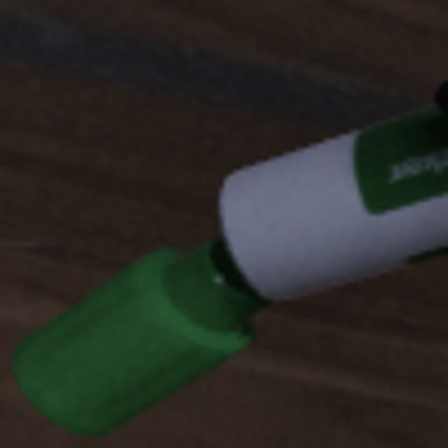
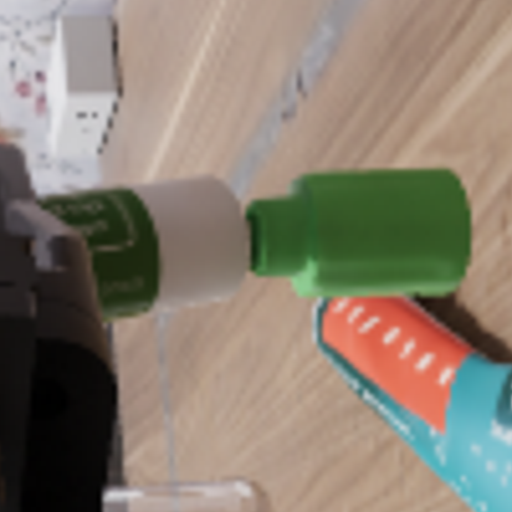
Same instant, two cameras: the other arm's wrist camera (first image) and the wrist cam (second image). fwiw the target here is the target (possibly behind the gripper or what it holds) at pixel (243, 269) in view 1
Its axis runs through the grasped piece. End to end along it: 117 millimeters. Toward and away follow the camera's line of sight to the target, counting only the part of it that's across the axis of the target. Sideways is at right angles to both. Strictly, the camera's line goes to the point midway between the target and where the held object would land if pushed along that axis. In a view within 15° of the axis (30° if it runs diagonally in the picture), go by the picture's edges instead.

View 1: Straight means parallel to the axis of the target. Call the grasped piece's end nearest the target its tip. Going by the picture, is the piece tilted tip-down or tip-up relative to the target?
tip-up
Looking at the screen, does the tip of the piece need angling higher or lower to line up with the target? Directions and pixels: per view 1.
Lower
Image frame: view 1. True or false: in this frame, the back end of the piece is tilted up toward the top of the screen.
False
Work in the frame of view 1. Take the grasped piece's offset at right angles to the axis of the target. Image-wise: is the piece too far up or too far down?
Too far up
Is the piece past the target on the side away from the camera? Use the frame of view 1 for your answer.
No
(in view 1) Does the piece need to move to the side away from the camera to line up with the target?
Yes
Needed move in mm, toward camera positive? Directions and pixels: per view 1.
-1.4 mm
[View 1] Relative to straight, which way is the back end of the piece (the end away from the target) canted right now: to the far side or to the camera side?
Far side
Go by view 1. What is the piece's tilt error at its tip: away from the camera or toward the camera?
The tip is off by 7° toward the camera.
